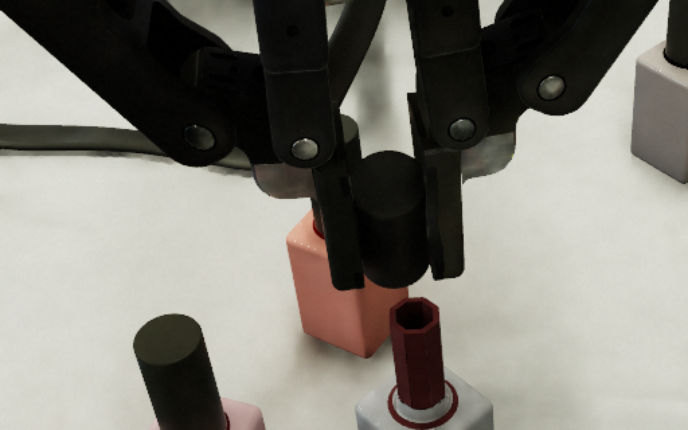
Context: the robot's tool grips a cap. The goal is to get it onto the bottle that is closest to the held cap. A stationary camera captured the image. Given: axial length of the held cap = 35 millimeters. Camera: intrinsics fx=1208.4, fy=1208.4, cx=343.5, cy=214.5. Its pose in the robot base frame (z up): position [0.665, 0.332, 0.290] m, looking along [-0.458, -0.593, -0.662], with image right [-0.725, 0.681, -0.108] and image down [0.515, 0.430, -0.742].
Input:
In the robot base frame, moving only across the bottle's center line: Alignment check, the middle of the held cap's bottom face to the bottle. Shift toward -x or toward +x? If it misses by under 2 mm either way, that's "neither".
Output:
neither

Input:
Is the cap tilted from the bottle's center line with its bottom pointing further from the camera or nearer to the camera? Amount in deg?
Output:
further, 20°

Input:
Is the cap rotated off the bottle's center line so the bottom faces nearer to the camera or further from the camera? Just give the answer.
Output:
further

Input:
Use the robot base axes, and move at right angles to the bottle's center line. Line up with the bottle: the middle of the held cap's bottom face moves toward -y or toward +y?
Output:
+y

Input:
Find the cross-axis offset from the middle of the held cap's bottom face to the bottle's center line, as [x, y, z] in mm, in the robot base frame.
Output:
[-0.1, 4.7, 0.0]

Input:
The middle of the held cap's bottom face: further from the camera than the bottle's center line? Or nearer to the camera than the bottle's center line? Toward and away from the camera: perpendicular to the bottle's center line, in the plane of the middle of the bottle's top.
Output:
further

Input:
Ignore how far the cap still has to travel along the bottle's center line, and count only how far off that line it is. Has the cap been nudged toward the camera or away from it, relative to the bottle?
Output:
Away from it

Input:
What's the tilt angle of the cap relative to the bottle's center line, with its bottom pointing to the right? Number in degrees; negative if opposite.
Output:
-1

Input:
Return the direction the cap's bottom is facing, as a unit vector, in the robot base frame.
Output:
[-0.22, -0.27, -0.94]
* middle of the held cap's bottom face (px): (394, 256)
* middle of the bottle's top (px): (414, 315)
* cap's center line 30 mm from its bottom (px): (388, 194)
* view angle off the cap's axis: 26°
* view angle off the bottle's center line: 43°
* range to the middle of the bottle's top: 29.2 cm
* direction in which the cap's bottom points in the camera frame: [0.08, 0.47, 0.88]
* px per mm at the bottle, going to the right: 4.2
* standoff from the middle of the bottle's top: 16.8 mm
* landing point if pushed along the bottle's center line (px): (400, 306)
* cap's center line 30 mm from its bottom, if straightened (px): (383, 157)
